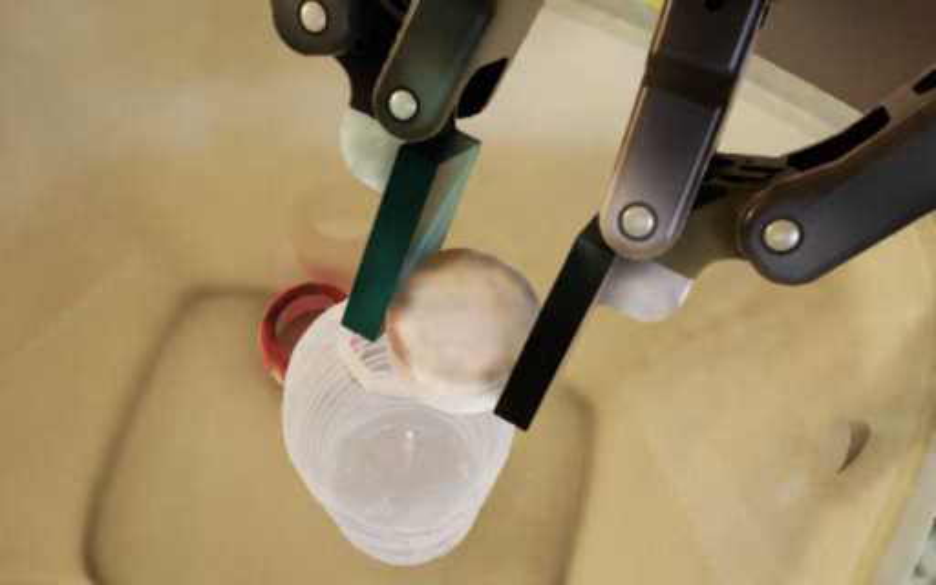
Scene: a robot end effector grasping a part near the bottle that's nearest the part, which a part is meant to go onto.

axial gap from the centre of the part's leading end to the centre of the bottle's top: 3.7 mm
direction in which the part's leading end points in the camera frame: [-0.06, 0.46, 0.88]
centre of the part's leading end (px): (461, 345)
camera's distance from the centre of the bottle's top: 15.9 cm
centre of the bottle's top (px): (394, 327)
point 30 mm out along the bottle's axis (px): (390, 261)
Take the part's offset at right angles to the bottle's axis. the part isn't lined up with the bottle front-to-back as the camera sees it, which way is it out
forward, toward the camera
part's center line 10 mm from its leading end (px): (463, 322)
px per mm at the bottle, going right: 5.1
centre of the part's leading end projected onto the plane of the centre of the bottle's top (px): (460, 351)
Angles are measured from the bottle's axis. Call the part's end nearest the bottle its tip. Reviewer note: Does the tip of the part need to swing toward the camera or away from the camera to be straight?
The tip needs to swing 4° away from the camera.
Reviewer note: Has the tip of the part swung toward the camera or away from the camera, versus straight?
The tip has swung 4° toward the camera.
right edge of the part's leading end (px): (534, 348)
